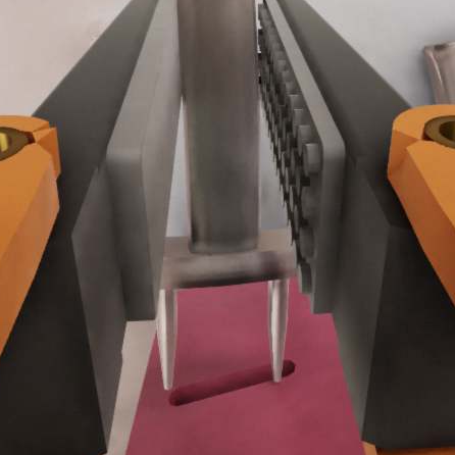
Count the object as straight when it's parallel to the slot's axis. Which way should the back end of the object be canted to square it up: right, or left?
It should be canted left.

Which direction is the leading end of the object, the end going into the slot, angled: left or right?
left

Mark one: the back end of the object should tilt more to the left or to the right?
left

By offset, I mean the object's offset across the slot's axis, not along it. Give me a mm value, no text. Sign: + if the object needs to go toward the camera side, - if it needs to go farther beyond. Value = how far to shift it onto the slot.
-4.6

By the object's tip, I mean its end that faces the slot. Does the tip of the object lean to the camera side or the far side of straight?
It leans to the far side, by 7°.

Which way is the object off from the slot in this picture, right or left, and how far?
Left, 2.1 mm

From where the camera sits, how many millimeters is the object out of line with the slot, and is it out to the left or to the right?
2.1 mm, to the left
